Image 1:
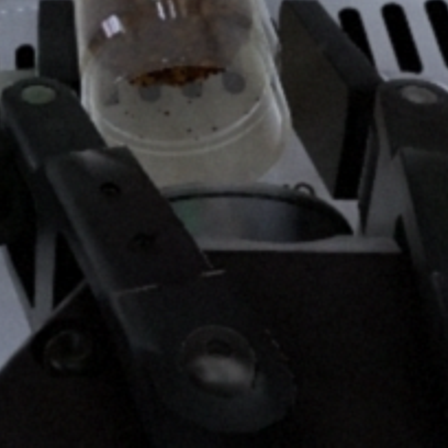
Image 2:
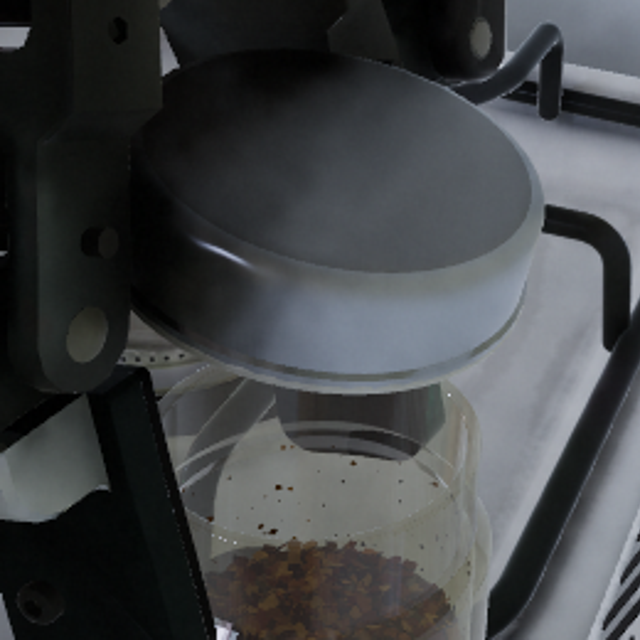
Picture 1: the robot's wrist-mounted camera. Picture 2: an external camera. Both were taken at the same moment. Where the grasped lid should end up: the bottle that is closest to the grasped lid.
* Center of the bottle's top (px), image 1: [186, 135]
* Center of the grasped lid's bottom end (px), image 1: [206, 249]
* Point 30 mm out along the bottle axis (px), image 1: [211, 277]
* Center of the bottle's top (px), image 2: [314, 436]
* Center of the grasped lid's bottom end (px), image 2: [318, 256]
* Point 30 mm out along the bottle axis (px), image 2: [318, 215]
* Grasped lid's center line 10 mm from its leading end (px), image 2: [337, 182]
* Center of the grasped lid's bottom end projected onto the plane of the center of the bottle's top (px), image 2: [315, 436]
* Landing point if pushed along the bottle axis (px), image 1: [186, 136]
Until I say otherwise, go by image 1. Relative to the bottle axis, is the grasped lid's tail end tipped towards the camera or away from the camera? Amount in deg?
11 degrees away
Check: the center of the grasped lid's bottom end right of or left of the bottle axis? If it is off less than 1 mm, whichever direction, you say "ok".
ok
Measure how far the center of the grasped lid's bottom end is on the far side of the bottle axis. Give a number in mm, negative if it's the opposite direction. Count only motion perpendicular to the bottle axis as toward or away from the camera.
0.1
